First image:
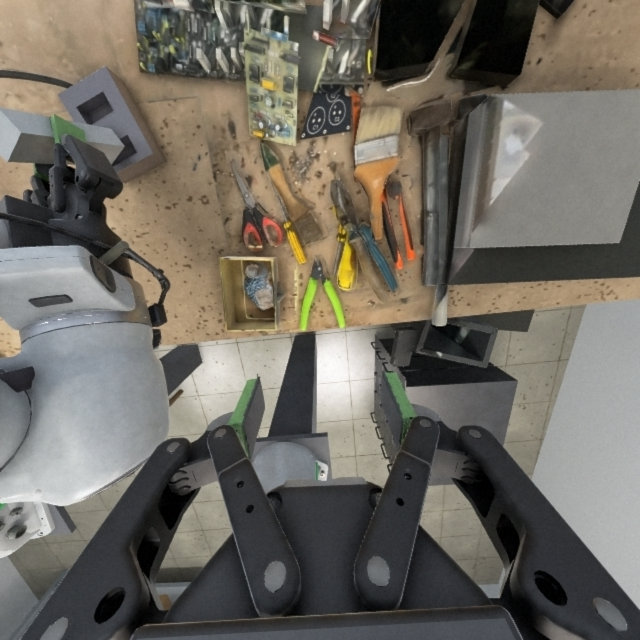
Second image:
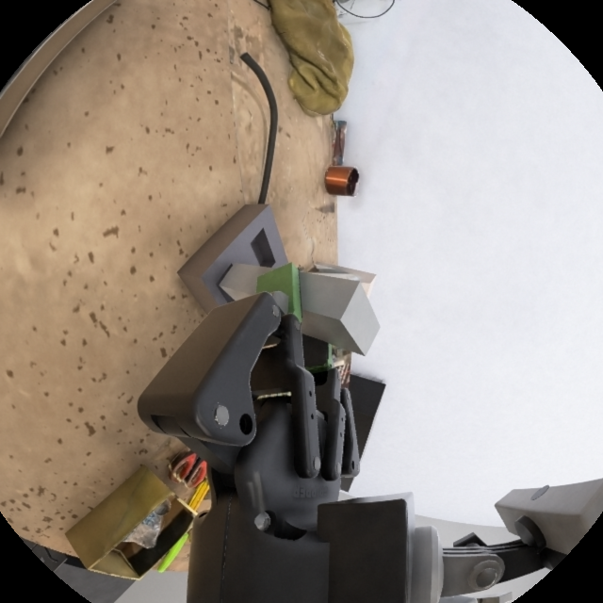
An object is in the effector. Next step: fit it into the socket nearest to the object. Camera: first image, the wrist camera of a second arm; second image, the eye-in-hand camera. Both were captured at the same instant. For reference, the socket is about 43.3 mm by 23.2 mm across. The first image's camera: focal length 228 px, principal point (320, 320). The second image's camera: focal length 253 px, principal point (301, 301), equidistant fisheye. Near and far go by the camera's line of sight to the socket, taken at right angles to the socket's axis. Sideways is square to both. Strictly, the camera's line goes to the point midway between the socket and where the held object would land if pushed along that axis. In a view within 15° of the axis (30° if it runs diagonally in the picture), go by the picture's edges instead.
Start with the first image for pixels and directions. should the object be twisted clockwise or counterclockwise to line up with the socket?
clockwise
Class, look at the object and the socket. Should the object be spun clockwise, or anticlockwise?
clockwise
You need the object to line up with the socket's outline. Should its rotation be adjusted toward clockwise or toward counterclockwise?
It should be adjusted toward clockwise.
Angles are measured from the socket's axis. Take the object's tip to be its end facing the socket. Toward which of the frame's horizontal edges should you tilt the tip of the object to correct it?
Toward the bottom edge
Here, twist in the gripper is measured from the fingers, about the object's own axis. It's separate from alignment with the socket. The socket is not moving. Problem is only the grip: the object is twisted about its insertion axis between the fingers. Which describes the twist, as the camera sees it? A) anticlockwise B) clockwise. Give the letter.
A
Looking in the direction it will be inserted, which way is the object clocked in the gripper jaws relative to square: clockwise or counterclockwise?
Counterclockwise
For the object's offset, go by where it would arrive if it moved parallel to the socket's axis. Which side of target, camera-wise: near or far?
Far.
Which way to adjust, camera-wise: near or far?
Near.
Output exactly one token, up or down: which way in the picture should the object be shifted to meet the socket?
up
